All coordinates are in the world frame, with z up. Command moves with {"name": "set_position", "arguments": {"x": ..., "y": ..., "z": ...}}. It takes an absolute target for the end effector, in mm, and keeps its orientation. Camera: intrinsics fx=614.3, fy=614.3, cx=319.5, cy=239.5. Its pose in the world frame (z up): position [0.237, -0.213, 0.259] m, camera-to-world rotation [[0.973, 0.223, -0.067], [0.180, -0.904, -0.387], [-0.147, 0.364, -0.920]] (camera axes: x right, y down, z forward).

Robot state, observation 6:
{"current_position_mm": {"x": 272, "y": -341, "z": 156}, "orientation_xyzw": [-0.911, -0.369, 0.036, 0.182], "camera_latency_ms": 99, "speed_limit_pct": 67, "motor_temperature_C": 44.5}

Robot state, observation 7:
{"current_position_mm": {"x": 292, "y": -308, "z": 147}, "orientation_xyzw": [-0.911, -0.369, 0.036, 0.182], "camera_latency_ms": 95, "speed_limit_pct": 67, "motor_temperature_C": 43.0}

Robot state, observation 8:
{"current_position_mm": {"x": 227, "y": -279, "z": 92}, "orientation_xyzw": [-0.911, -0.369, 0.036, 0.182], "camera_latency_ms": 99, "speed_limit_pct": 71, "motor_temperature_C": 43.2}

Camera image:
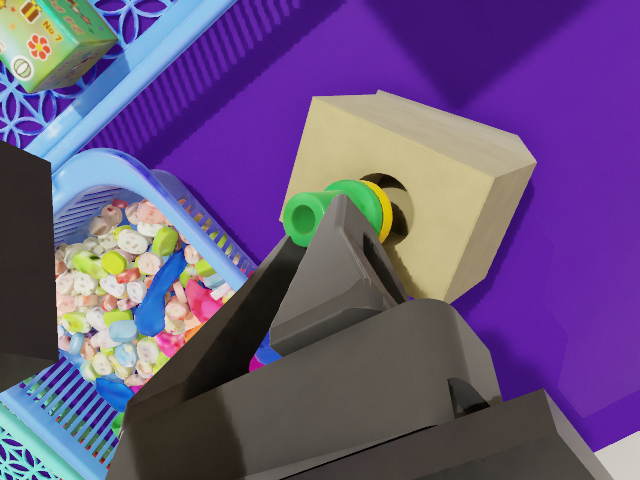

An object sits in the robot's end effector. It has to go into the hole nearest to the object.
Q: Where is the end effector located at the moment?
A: {"x": 227, "y": -279, "z": 92}
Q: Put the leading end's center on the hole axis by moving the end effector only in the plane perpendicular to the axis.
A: {"name": "set_position", "arguments": {"x": 229, "y": -278, "z": 93}}
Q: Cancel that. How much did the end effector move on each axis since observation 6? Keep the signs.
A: {"x": -45, "y": 62, "z": -64}
